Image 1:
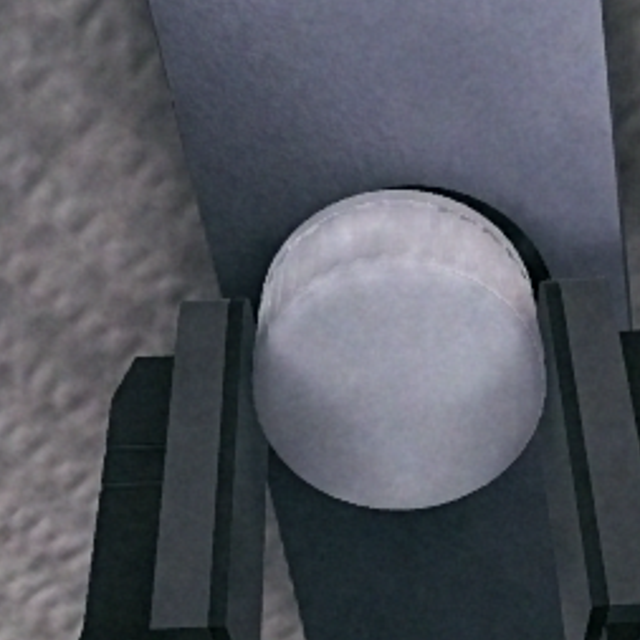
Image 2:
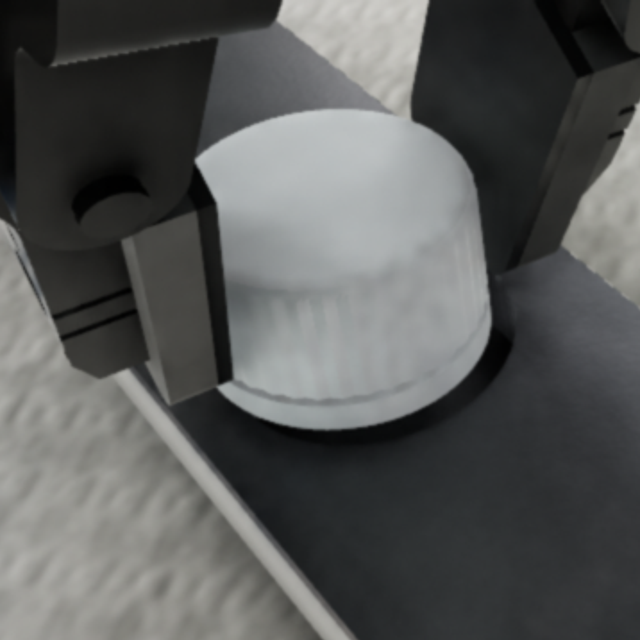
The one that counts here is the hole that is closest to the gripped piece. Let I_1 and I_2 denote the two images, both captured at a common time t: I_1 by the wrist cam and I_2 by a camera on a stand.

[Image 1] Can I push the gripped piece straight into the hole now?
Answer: Not yet. Tilt the gripped piece's back end 5° left, pivoting on its leading end. Shift the gripped piece 2.3 mm right. Then push it straight in.
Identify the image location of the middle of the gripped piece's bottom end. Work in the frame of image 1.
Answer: [397, 315]
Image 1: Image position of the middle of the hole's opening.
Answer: [417, 314]
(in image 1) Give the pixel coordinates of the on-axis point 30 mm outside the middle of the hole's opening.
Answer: [397, 457]
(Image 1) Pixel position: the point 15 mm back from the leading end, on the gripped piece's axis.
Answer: [398, 380]
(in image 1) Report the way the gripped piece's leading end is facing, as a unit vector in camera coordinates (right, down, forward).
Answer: [-0.01, -0.45, 0.89]
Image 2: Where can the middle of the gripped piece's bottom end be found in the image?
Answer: [347, 328]
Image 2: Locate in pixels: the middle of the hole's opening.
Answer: [371, 334]
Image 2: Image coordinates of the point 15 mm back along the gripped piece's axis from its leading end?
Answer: [323, 214]
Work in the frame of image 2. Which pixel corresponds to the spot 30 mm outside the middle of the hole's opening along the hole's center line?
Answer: [298, 99]
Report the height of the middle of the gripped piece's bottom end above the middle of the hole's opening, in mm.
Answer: 1.7 mm
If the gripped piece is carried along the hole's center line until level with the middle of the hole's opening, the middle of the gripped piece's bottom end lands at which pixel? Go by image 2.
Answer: [351, 339]
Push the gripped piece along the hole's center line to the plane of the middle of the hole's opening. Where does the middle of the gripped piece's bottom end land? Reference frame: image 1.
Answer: [398, 308]
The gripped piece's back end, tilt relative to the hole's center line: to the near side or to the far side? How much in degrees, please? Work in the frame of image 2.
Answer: Far side, 1°
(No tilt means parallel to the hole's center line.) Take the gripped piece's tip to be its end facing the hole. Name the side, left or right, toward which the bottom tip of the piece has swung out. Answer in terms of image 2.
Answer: left
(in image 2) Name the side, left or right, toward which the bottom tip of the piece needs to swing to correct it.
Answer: right
